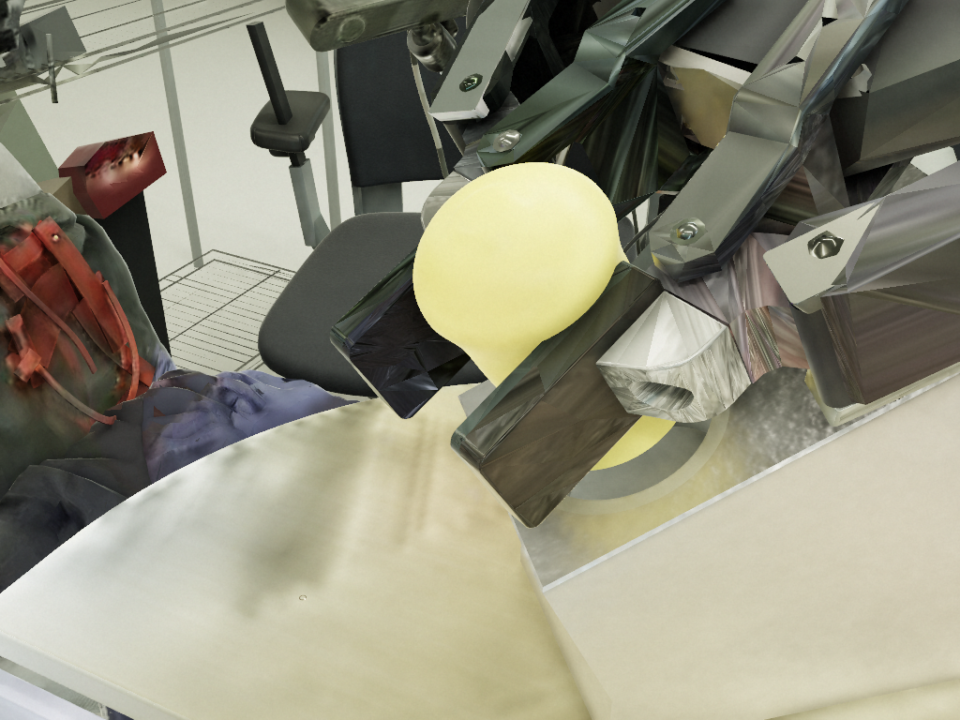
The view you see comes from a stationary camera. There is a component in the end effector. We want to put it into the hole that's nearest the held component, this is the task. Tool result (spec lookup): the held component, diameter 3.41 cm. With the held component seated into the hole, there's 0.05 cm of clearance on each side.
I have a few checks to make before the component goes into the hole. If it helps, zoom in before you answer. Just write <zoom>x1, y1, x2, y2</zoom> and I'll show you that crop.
<zoom>140, 20, 730, 610</zoom>
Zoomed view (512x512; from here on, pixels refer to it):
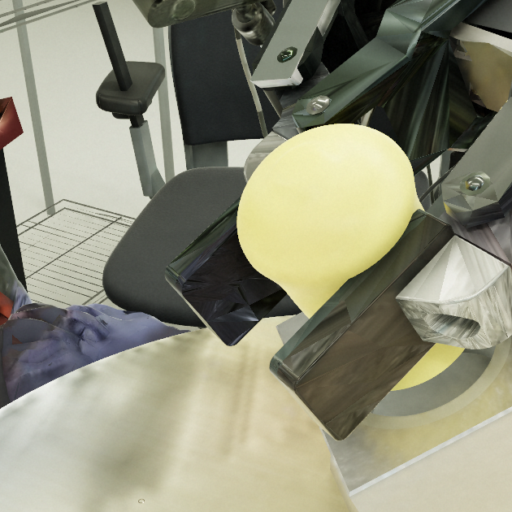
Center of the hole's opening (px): (414, 349)
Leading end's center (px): (399, 317)
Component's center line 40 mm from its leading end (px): (321, 200)
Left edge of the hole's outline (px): (339, 384)
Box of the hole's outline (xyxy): [337, 289, 496, 416]
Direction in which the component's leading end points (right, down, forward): [0.42, 0.53, 0.74]
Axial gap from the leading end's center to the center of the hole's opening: 9 mm
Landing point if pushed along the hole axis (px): (413, 347)
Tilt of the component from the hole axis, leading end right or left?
Right
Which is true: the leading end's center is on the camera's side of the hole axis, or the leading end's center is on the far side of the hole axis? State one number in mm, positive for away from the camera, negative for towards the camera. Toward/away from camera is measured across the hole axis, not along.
0
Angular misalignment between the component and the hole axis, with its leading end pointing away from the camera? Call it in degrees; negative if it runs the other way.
10.6
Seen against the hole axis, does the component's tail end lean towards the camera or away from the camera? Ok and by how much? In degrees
Towards, 10.6°
